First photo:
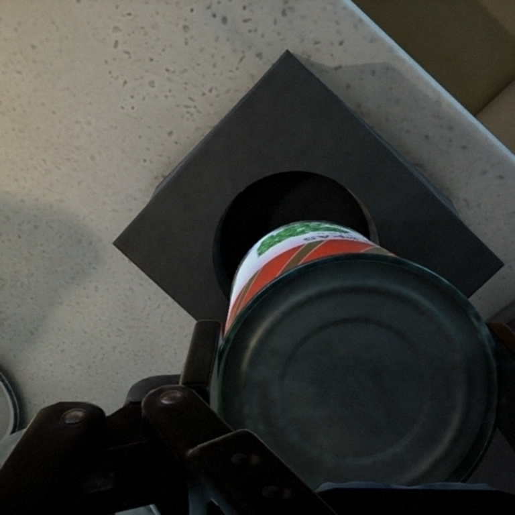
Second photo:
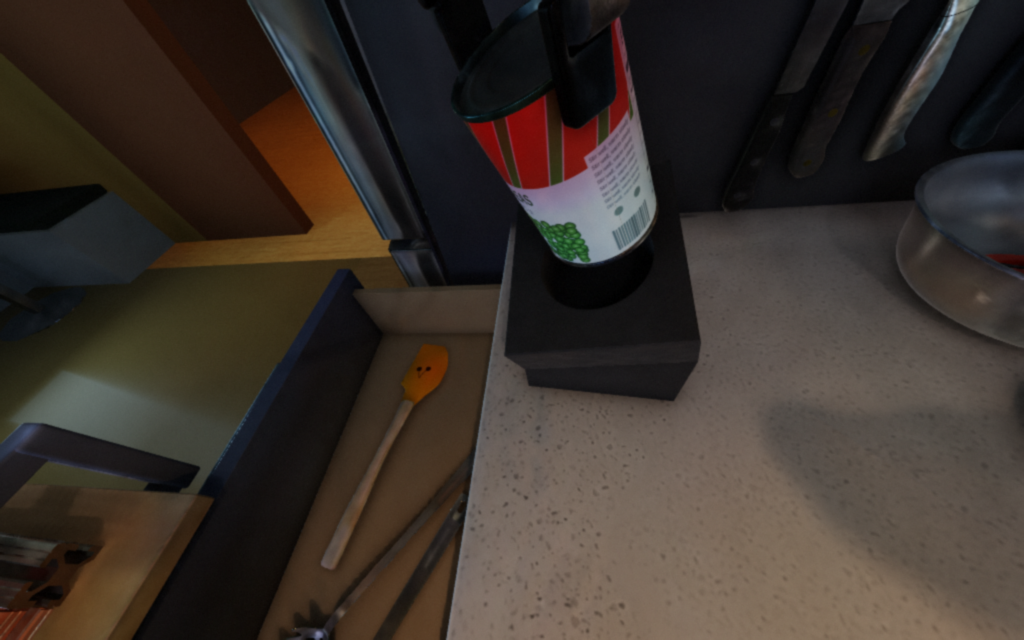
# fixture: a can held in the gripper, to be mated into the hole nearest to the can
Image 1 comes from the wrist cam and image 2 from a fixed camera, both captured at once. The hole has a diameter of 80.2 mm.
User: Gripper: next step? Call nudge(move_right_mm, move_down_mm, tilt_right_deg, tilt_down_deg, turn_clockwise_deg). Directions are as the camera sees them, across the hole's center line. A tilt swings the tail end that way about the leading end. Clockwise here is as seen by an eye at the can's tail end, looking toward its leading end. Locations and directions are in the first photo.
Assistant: nudge(-7.9, -18.6, -3, 2, 0)
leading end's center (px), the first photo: (312, 302)
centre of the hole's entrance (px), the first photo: (295, 255)
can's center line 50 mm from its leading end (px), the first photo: (326, 332)
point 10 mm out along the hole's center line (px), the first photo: (295, 259)
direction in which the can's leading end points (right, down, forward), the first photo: [0.00, -0.14, 0.99]
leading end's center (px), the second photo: (598, 220)
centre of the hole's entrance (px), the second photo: (593, 258)
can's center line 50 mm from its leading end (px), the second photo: (573, 163)
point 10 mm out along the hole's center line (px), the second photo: (589, 251)
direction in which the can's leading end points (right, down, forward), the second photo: [0.49, 0.40, 0.78]
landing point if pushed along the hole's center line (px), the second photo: (603, 235)
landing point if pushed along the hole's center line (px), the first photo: (311, 292)
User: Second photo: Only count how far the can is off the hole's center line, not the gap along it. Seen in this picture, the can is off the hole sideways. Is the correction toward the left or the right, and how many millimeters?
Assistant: Toward the left, 12.3 mm
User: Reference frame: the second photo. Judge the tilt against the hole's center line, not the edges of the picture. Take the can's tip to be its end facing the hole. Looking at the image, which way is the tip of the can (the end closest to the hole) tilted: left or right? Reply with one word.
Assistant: right
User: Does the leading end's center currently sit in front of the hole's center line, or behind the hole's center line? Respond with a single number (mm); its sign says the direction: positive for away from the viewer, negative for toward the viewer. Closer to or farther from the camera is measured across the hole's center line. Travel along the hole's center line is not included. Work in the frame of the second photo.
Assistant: 16.0
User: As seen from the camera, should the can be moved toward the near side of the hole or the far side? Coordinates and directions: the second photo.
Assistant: near
